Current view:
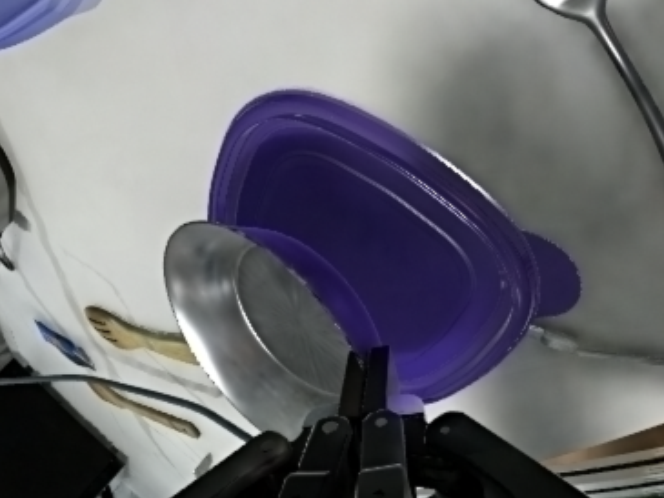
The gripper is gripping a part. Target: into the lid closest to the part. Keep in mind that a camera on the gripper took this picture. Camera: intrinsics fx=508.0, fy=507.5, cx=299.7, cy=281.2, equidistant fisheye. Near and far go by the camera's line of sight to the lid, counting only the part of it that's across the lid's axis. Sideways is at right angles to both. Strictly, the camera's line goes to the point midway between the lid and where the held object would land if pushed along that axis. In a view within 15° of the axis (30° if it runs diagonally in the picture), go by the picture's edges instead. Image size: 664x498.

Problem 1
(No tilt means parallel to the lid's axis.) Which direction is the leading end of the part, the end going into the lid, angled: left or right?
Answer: right
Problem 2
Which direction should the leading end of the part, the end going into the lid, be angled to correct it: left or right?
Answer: left
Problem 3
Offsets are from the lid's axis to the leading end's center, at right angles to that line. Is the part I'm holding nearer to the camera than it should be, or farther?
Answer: It's farther than it should be.
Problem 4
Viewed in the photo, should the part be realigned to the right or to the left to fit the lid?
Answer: Right
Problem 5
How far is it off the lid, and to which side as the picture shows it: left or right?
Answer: 2.0 mm to the left
